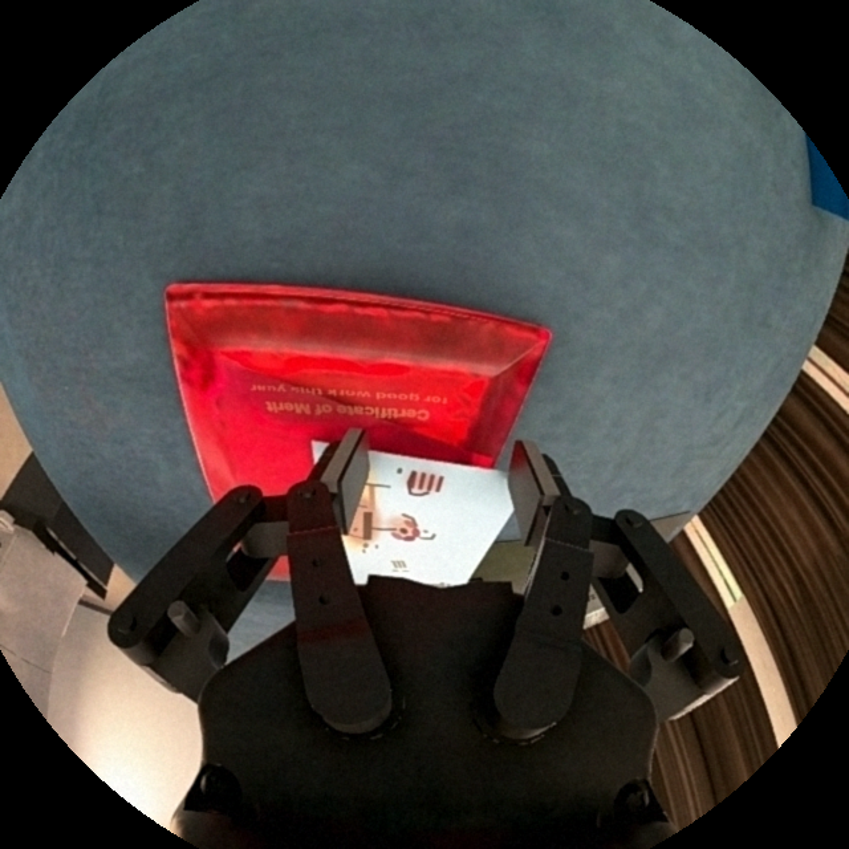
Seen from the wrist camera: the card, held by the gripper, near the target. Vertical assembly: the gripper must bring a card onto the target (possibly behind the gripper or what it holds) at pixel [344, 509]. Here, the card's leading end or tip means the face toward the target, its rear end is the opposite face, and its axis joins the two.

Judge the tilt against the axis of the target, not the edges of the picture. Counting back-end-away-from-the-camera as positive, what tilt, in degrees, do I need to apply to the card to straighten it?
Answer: -3 degrees
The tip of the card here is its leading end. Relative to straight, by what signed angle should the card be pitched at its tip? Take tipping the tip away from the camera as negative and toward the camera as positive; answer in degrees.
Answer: -3°
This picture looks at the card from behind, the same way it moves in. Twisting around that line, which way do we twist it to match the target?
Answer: Clockwise.
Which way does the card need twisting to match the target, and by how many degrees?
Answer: Clockwise, 4°
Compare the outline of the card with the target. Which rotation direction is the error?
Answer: Counterclockwise
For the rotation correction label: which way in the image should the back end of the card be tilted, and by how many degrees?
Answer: Right, 12°
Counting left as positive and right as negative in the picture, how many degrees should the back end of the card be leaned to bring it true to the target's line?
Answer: -12°
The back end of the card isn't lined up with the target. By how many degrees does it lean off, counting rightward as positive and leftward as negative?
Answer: -12°
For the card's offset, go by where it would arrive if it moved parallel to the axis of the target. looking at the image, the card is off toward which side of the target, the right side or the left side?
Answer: the right side
